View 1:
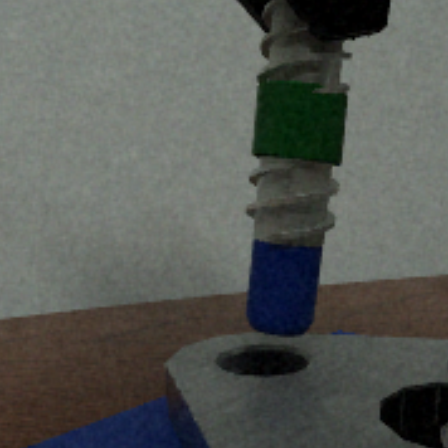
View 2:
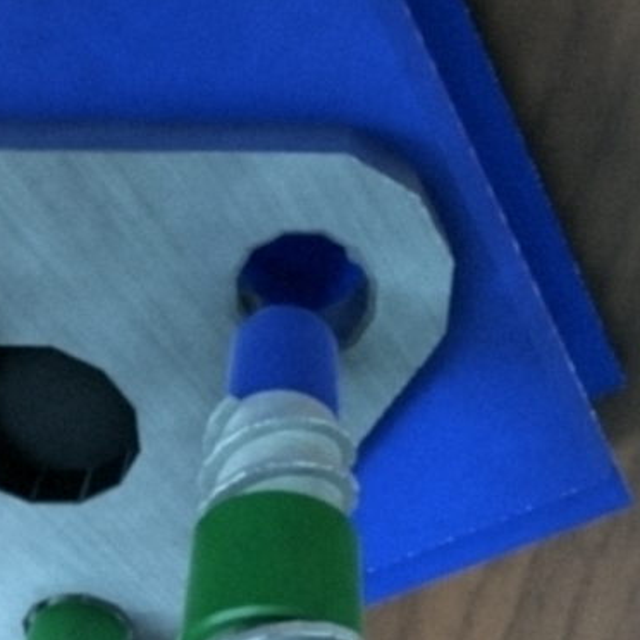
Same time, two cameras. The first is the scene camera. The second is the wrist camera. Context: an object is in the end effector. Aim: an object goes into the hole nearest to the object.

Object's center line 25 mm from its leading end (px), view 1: (290, 221)
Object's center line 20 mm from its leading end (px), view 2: (281, 432)
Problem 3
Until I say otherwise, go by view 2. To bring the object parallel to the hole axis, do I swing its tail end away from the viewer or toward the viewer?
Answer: Toward
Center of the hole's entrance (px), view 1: (264, 359)
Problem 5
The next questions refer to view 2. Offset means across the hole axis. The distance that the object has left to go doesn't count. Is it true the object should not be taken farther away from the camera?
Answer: Yes
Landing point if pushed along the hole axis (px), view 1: (278, 361)
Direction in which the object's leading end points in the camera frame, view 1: [-0.08, 0.95, 0.29]
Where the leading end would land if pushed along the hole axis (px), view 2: (286, 313)
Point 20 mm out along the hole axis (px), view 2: (301, 368)
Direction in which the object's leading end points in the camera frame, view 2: [0.01, -0.69, 0.73]
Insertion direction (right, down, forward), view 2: [0.00, -0.58, 0.81]
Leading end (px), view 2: (285, 338)
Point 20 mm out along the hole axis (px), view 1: (262, 276)
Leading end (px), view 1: (278, 329)
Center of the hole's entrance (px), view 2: (302, 298)
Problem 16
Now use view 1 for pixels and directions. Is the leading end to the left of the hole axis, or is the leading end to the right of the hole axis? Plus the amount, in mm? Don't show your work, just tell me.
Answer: 3.3 mm right
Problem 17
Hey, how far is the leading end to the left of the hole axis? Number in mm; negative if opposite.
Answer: -3.3
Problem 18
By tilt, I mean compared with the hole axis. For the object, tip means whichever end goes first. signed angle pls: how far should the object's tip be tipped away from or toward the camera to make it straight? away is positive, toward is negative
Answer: +2.3°
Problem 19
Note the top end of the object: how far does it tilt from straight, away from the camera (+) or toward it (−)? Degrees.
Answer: 2.3°
